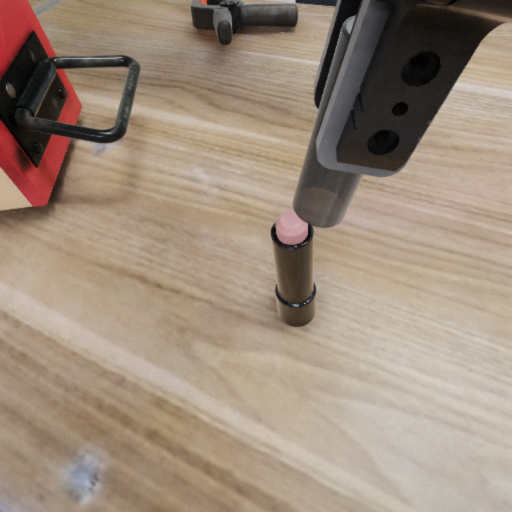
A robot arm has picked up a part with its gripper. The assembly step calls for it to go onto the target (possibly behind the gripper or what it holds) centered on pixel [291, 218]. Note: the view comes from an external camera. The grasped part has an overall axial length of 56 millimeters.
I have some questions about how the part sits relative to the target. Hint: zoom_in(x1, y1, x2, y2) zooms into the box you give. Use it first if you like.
zoom_in(280, 120, 430, 270)
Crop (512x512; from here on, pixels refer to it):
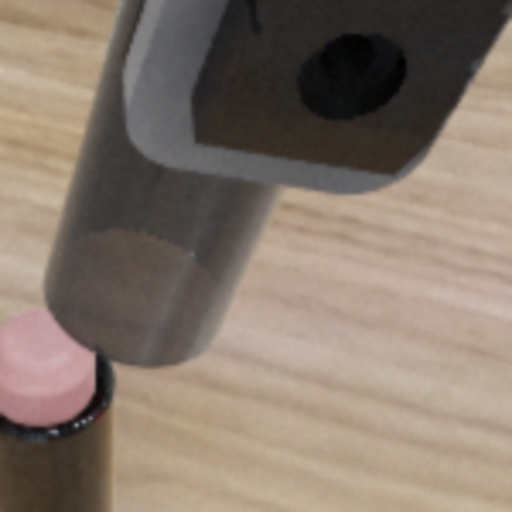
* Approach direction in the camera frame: [0.11, 0.59, 0.80]
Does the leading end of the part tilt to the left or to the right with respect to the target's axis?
Left
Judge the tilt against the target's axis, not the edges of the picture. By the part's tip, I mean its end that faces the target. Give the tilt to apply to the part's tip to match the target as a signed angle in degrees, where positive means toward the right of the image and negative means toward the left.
+13°
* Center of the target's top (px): [38, 336]
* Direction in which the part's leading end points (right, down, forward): [-0.11, 0.57, 0.81]
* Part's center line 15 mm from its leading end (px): [175, 182]
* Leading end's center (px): [134, 295]
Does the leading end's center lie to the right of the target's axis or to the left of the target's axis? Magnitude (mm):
Right, 10 mm
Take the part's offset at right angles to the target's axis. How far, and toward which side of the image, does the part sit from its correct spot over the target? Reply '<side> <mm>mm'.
right 10mm
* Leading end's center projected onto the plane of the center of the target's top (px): [133, 329]
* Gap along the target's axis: 5 mm
